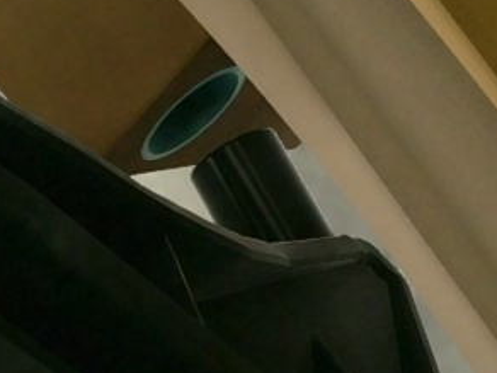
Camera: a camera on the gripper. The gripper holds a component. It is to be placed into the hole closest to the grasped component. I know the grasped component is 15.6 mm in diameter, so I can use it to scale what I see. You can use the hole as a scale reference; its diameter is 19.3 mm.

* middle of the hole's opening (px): (193, 114)
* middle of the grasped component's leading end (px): (231, 153)
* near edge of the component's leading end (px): (222, 143)
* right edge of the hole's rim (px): (237, 74)
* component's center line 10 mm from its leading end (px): (261, 206)
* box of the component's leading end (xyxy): [188, 126, 273, 179]
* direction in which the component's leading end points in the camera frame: [-0.48, -0.86, 0.20]
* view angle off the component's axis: 75 degrees
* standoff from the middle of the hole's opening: 10 mm
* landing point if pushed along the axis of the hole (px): (191, 108)
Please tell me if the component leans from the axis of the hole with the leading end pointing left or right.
right
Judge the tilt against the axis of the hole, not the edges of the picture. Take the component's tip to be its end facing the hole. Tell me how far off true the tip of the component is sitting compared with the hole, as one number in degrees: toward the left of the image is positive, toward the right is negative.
-11°
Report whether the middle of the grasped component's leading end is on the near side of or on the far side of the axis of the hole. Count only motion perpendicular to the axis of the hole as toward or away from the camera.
near side
